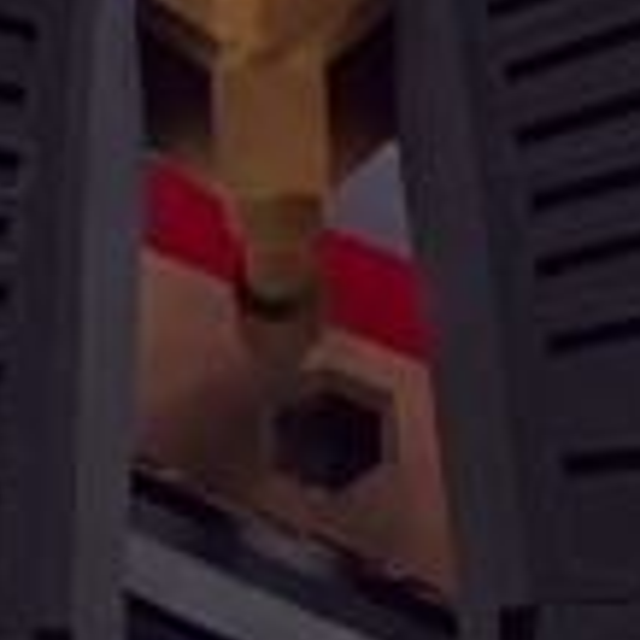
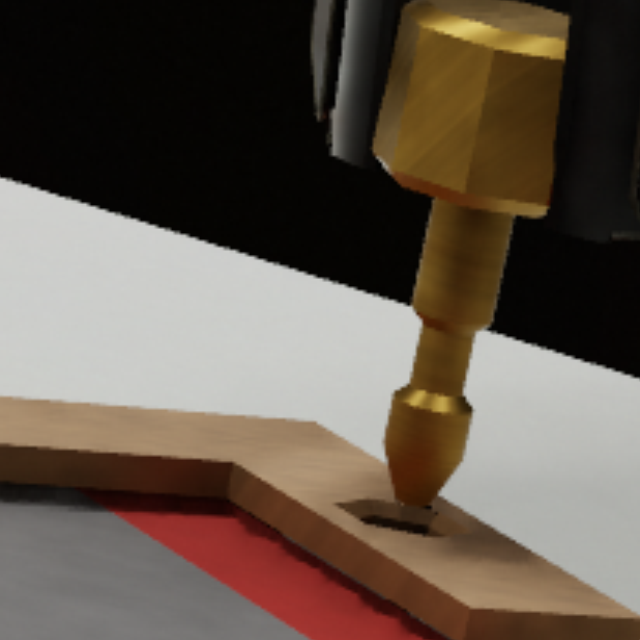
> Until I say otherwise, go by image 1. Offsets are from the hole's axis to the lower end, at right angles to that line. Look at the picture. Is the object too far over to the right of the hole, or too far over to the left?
left

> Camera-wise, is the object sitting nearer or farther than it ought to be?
farther

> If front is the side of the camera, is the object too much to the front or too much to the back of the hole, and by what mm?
Too much to the back, 4 mm.
